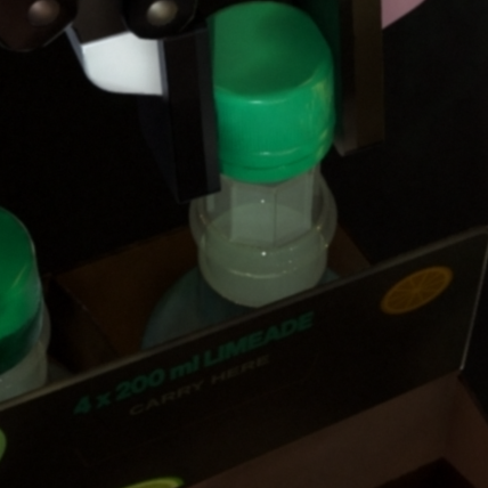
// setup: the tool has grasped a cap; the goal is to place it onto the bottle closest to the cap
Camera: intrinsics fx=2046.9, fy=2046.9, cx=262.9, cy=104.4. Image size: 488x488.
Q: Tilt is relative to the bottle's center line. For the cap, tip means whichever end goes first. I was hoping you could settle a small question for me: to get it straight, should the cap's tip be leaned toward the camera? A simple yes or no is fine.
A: No
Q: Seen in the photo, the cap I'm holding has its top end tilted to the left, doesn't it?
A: Yes
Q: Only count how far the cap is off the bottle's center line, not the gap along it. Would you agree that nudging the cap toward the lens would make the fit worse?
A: No
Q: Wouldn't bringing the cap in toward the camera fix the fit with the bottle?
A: Yes
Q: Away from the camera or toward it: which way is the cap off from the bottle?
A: away
